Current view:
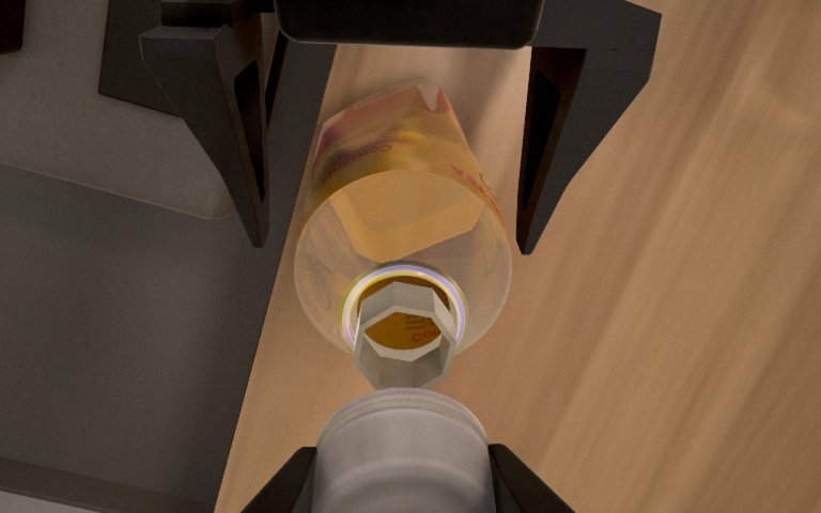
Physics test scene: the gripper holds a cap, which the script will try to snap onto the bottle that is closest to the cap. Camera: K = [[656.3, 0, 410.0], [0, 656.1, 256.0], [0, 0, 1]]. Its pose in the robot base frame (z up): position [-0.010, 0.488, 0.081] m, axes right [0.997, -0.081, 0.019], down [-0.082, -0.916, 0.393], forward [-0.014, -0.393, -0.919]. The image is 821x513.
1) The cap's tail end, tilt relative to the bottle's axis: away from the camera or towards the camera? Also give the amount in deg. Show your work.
If it were straight, the cap would be seen about 40° from end-on
It's seen about 45° from end-on
Its tail end leans 45 - 40 = 5° away from the camera, so its leading end points towards the camera
Answer: away, 5°

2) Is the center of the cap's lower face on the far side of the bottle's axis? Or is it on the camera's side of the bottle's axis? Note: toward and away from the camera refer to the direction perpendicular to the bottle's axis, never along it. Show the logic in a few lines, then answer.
Leading end at (402, 455), bottle at (404, 352)
Gap along the axis ≈ 37.4 mm
Pushed straight on, it lands at (401, 343)
Its miss has a component of 8.7 px towards the camera
Scale that way ≈ 3.84 px/mm
Offset = 8.7 / 3.84 = 2.3 mm
Answer: camera's side

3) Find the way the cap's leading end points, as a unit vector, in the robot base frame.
[0.00, 0.09, -1.00]

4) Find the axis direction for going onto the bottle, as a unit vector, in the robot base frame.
[0.00, 0.00, -1.00]

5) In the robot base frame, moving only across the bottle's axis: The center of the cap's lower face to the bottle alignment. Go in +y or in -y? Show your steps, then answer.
Move right ≈ 0.7 mm, along [1.00, -0.07, 0.00]
Move away from the camera ≈ 2.3 mm, along [-0.07, -1.00, 0.00]
y: 0.7 × -0.07 + 2.3 × -1.0 = -2.3 mm
Answer: -y

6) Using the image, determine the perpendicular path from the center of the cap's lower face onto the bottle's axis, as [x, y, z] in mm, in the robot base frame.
[0.6, -2.3, 0.0]
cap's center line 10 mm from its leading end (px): (403, 502)
